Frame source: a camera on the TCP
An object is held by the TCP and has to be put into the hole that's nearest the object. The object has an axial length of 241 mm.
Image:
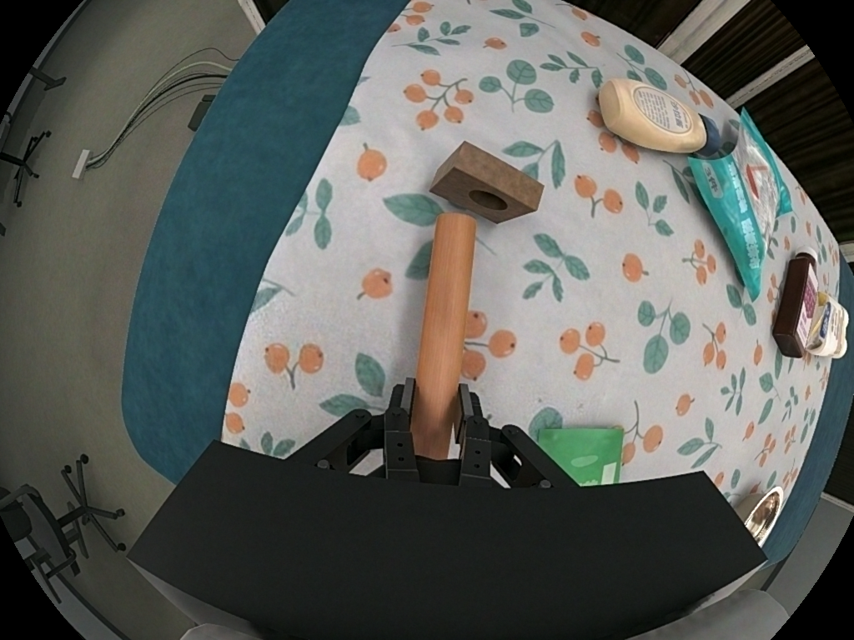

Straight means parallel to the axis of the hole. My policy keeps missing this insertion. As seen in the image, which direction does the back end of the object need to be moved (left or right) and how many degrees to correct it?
Left, 13.0 degrees
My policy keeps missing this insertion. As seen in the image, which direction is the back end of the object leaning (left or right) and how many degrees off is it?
Right, 13.0 degrees
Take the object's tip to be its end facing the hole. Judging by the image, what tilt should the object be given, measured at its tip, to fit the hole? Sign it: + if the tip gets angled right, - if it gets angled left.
13.0°
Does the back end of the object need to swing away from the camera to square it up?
Yes
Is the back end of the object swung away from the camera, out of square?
No
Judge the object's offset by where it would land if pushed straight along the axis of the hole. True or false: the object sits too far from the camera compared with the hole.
True
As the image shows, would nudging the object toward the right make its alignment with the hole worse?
No
